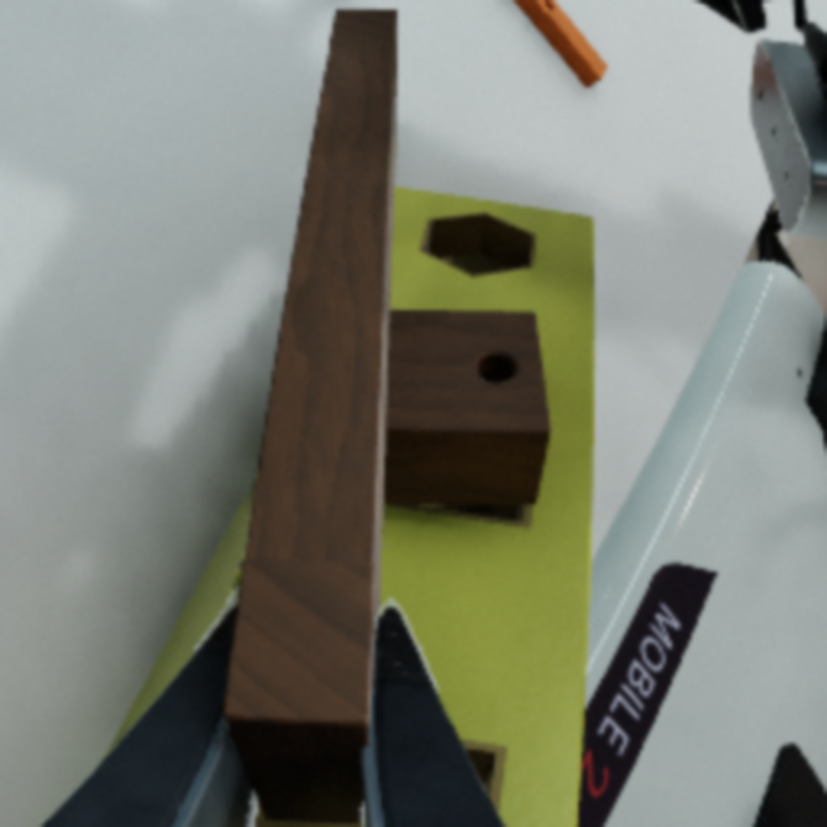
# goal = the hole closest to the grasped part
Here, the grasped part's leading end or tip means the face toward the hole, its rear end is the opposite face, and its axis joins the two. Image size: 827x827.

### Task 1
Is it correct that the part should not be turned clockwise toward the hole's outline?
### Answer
No
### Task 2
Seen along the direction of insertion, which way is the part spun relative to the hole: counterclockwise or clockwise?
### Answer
It's spun counterclockwise.
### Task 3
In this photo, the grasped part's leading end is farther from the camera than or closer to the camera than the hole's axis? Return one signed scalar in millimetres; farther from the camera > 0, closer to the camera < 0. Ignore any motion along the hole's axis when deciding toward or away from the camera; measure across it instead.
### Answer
-4.6
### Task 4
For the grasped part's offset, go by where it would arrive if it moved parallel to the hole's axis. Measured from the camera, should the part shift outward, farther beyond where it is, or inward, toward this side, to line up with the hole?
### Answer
Outward
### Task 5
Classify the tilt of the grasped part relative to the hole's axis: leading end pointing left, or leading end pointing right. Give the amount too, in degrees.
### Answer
3° right
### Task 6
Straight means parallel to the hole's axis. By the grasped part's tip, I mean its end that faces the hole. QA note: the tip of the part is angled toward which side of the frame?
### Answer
Right
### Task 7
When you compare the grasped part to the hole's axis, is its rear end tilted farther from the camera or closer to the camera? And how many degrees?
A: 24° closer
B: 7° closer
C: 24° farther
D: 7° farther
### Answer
B
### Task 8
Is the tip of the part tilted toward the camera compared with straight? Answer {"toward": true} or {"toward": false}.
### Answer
{"toward": false}
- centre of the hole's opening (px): (437, 447)
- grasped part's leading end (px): (442, 442)
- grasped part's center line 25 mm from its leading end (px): (449, 344)
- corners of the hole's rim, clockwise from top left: (363, 381), (533, 409), (522, 522), (328, 489)
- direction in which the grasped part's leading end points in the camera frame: [-0.01, 0.76, 0.65]
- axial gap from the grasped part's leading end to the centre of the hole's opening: 5.8 mm
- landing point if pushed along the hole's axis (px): (439, 465)
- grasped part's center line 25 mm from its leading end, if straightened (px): (457, 332)
